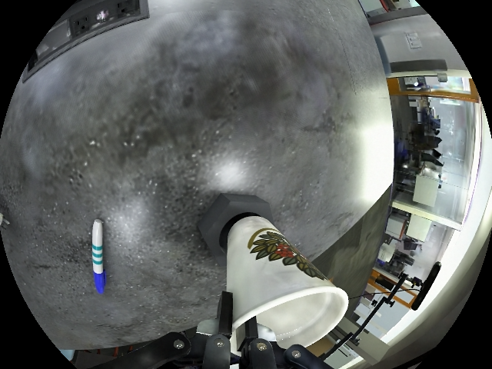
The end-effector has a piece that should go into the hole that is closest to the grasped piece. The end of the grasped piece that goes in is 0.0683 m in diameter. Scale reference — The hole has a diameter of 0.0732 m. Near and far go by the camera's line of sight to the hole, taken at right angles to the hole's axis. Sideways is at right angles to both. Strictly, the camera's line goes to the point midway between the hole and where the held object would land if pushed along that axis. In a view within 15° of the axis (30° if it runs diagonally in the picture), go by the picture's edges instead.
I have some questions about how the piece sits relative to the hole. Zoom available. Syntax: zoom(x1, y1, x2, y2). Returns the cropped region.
zoom(150, 120, 370, 340)
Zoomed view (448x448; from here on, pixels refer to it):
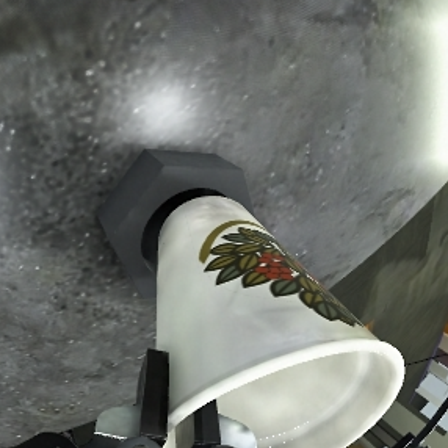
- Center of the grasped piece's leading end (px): (207, 239)
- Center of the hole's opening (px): (192, 237)
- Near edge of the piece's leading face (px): (178, 205)
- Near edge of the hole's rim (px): (160, 205)
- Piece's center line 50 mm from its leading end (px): (224, 282)
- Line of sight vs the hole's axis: 40 degrees
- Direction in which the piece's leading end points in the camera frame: [-0.16, -0.20, 0.97]
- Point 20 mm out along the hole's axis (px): (205, 251)
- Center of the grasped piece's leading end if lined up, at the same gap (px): (199, 245)
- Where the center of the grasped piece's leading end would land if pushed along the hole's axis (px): (200, 232)
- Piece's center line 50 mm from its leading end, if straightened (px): (249, 280)

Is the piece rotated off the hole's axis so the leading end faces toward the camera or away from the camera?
Away

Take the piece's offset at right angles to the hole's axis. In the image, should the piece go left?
Yes

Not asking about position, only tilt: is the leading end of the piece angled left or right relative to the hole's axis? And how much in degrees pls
Right, 12 degrees

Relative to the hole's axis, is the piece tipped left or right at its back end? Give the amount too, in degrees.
Left, 12 degrees
